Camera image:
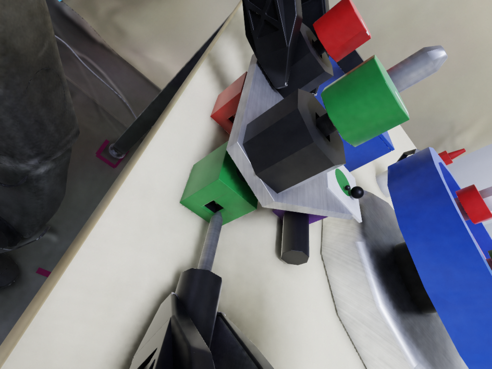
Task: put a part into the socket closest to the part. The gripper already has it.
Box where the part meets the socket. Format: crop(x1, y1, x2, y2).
crop(170, 180, 270, 280)
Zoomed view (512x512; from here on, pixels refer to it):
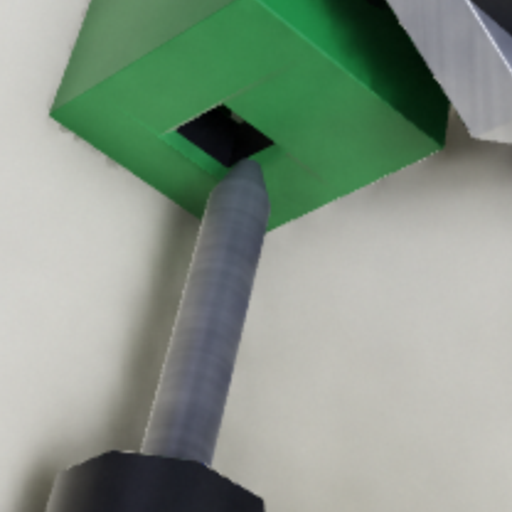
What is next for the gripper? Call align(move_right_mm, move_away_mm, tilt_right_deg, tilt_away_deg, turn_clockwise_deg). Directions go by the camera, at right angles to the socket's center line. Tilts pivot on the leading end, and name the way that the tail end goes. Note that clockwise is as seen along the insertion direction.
align(-2.5, 1.5, 0, 0, 0)
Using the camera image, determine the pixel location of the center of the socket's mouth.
[223, 141]
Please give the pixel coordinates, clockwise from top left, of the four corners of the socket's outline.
[171, 136], [220, 106], [275, 147], [226, 174]
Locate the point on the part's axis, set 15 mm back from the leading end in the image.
[210, 322]
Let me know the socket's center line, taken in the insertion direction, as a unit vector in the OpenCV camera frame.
[0.14, -0.71, 0.69]
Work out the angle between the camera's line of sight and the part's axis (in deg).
53.3
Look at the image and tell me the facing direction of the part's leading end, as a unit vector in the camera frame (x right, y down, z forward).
[0.13, -0.72, 0.68]
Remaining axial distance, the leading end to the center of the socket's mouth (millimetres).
2.7 mm
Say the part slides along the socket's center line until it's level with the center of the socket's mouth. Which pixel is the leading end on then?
[256, 138]
